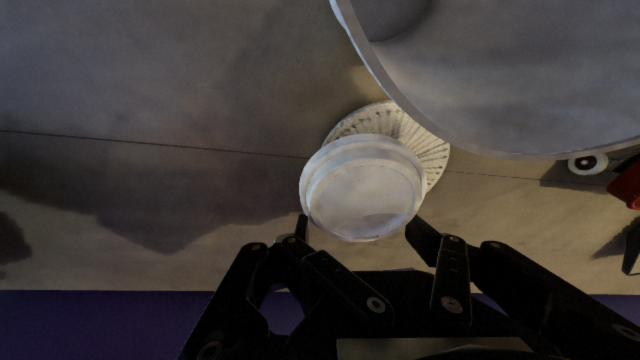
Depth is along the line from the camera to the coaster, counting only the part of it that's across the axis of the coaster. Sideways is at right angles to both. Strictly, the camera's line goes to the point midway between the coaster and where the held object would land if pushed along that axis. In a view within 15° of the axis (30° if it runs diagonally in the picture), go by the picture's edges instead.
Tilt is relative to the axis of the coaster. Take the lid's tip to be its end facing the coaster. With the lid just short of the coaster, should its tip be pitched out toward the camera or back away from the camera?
Out toward the camera

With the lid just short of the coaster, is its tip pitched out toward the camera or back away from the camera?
Back away from the camera

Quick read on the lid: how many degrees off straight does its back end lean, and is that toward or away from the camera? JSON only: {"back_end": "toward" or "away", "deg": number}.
{"back_end": "toward", "deg": 2}

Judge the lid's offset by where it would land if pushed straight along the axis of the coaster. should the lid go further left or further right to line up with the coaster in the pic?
further right

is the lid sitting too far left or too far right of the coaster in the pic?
too far left

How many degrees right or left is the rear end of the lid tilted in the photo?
3° left.
